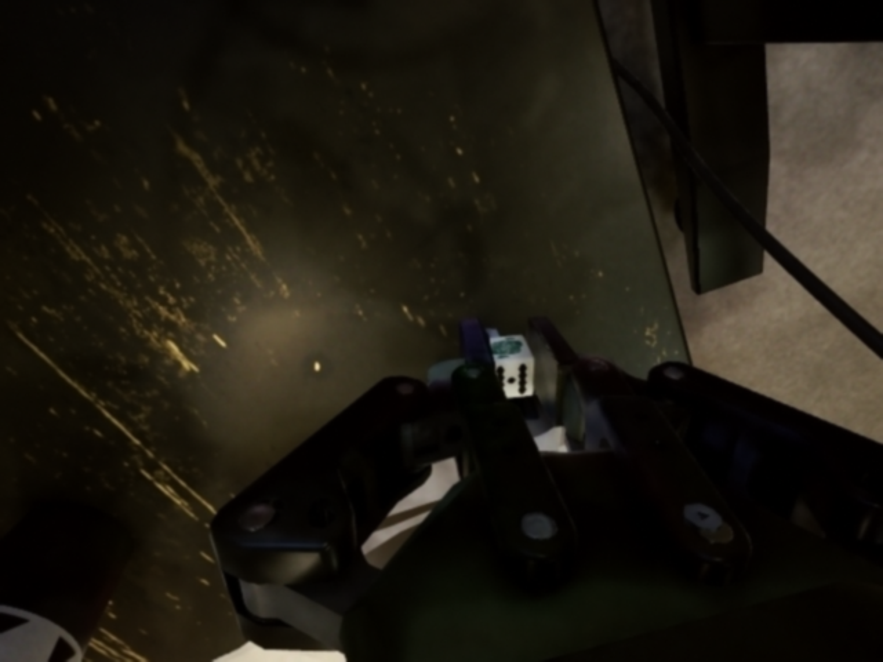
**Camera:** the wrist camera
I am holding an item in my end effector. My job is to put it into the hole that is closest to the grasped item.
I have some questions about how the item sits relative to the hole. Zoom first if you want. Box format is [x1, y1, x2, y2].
[450, 320, 590, 460]
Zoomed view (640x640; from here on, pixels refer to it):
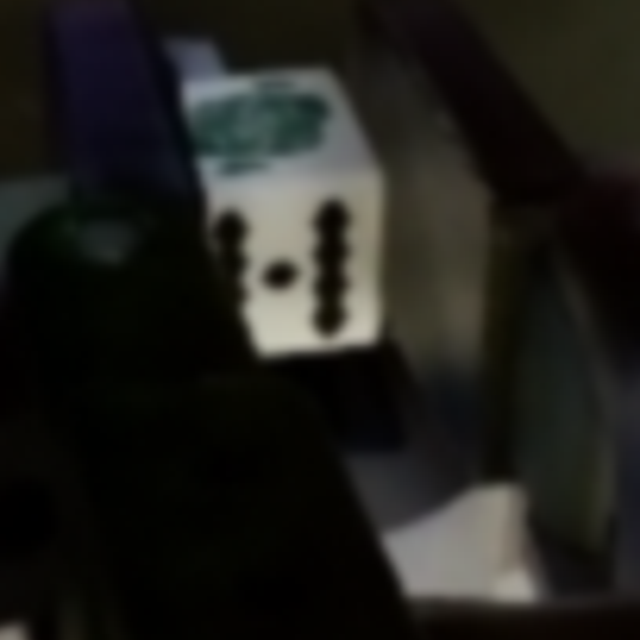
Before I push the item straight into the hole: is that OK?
Not yet. Roll the item 4 deg clockwise, as seen from its back end. Then slide it straight in.
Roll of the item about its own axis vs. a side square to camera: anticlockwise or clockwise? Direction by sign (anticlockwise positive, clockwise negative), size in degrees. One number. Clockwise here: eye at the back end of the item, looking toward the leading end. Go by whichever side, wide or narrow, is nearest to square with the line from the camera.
14
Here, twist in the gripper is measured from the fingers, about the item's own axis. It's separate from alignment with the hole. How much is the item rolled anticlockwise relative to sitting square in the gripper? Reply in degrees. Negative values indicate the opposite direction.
3
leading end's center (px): (255, 296)
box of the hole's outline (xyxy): [137, 303, 384, 449]
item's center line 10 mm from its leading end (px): (258, 191)
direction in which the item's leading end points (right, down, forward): [0.05, 0.86, 0.51]
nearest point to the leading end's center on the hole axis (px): (260, 297)
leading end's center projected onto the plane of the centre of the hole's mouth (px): (251, 372)
